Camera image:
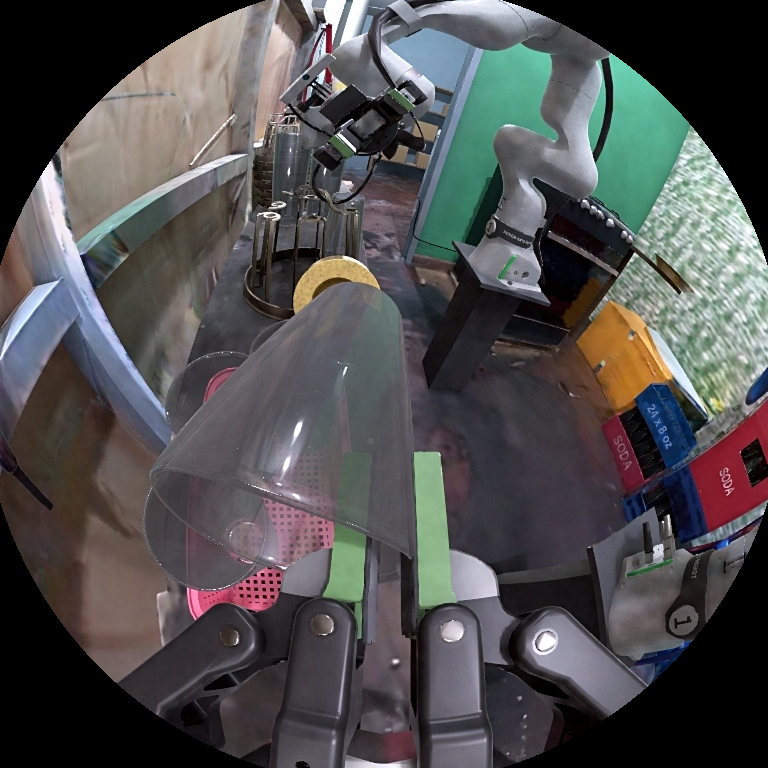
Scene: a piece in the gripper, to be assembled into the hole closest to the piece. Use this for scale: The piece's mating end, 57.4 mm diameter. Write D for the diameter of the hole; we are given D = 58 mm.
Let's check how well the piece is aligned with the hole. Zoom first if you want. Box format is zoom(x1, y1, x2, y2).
zoom(180, 230, 620, 670)
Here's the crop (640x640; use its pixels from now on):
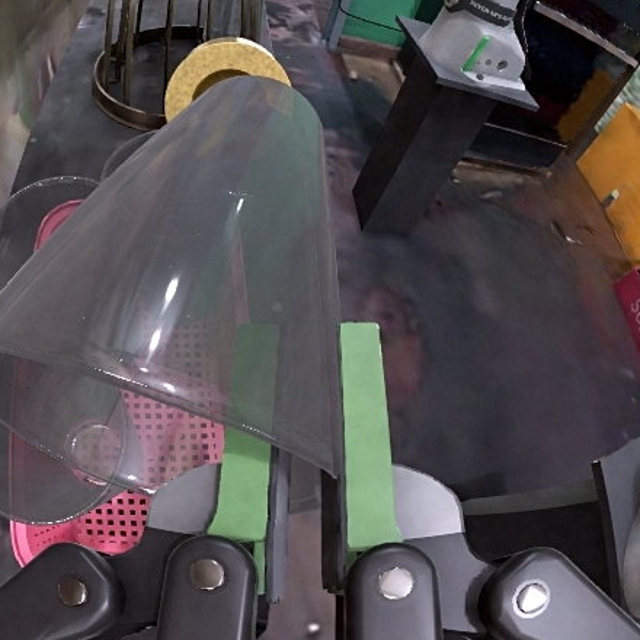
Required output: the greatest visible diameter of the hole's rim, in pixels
77 px
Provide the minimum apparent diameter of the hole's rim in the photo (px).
73 px
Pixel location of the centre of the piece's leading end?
(255,139)
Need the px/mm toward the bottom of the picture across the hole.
1.3
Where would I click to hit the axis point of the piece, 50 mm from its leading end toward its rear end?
(223,219)
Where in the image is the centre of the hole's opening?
(229,106)
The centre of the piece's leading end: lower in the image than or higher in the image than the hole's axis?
higher
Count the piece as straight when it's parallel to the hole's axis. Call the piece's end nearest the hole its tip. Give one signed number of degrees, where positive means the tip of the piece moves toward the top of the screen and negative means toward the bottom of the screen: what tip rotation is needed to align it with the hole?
-7
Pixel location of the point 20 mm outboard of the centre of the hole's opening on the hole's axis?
(229,113)
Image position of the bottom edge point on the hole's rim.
(231,142)
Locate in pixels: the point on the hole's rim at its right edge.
(267,104)
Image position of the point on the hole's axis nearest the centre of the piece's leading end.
(233,198)
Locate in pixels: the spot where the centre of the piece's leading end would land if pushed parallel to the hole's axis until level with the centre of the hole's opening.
(240,73)
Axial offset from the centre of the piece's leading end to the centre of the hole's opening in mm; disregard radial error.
Unclear from nearly end-on: roughly 145 to 177 mm. A side view would settle it.
